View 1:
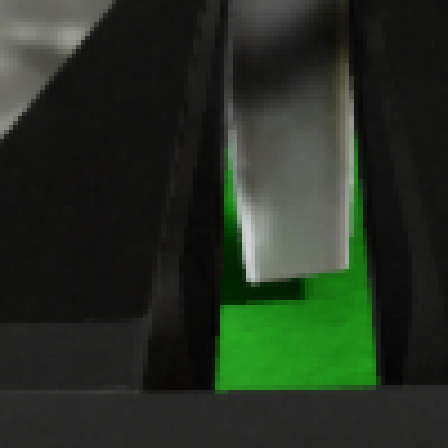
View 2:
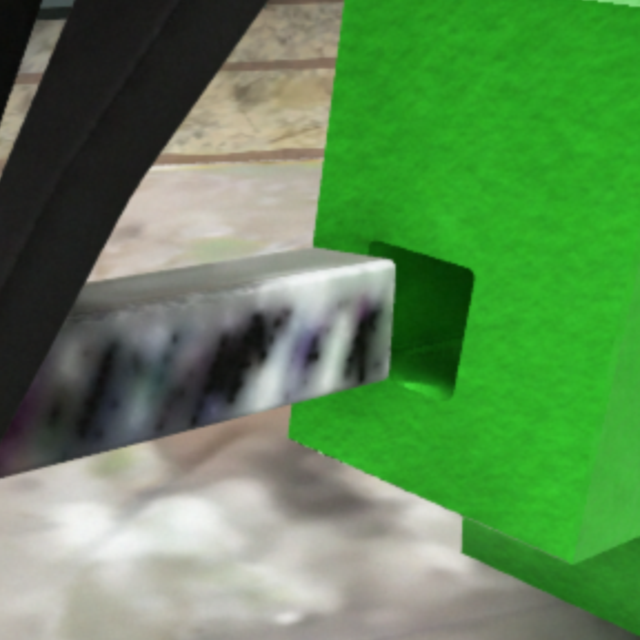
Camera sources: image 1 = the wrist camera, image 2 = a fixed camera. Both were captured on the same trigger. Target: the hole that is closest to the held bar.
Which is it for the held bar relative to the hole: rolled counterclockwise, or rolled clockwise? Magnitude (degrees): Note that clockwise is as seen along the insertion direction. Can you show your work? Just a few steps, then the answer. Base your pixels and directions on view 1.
Across its leading end, its midline runs from (240, 241) to (341, 225)
Matched to the hole, that would run from (240, 236) to (341, 231)
So it's rolled about 7° counterclockwise
Answer: 7° counterclockwise

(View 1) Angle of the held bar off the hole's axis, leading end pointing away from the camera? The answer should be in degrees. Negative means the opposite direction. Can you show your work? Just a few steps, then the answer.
If it were straight, the held bar would be seen about 29° from end-on
It's seen about 29° from end-on
Its tail end leans 29 - 29 = 0°
Answer: 0

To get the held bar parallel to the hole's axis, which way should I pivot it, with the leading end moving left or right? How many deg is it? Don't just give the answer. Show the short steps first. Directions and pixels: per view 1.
Leading end at (291, 233)
30 mm back along its center line: (286, 119)
If it were straight, that would be at (286, 122)
The difference has a component of 0.4 px left
At about 7.69 px/mm, that's 0.4 / 7.69 = 0.1 mm
Its tail end leans asin(0.1 / 30) = 0° that way
Answer: 0°
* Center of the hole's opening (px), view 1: (252, 249)
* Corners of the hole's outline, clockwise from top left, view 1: (195, 201), (306, 196), (312, 300), (196, 306)
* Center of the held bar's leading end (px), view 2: (352, 311)
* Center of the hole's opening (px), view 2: (410, 320)
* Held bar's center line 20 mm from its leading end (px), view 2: (240, 335)
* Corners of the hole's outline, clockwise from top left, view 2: (369, 237), (476, 270), (452, 405), (351, 366)
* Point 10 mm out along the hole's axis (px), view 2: (358, 331)
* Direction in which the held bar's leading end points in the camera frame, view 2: [0.74, -0.22, 0.63]
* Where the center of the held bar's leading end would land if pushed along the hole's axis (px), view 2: (376, 307)
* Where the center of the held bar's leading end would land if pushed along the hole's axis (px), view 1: (291, 249)

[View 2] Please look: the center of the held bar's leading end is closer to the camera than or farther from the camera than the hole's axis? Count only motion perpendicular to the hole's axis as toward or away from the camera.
Farther

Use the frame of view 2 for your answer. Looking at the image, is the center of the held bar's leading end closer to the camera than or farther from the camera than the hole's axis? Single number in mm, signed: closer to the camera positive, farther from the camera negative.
-5.2
